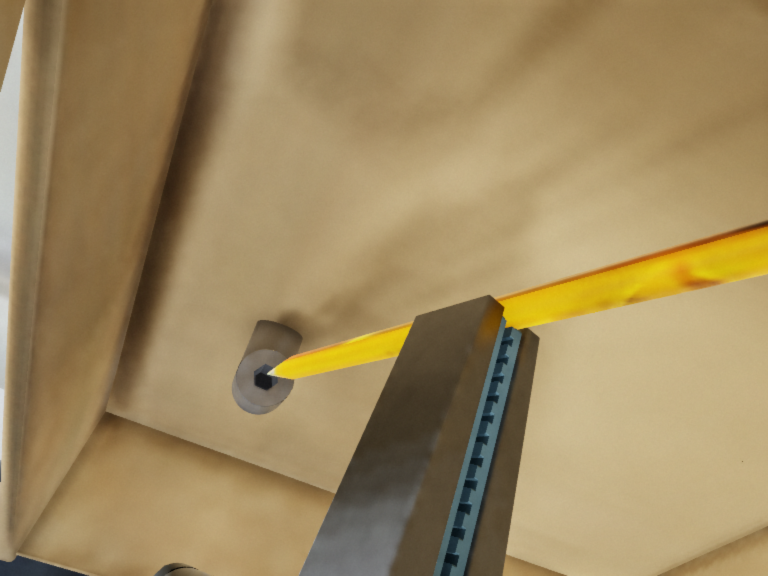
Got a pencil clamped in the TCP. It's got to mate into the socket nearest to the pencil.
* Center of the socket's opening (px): [265, 377]
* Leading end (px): [267, 373]
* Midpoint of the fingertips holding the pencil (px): [471, 338]
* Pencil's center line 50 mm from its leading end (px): [341, 355]
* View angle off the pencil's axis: 27°
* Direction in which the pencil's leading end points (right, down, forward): [-0.60, 0.23, 0.76]
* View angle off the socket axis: 14°
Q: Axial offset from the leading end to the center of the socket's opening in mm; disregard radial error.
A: Unclear from nearly end-on: probably 0 to 9 mm. A look from the side would help.
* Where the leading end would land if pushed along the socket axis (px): [265, 377]
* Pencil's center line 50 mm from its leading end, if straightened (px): [290, 336]
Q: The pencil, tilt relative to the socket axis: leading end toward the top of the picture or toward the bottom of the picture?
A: Up
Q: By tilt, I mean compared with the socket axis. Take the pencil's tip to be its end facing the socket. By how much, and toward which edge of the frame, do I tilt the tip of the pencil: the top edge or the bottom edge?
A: 4° toward the bottom edge
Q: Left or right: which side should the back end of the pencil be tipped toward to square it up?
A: Left
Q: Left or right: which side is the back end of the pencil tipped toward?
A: Right
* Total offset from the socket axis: 0.1 mm
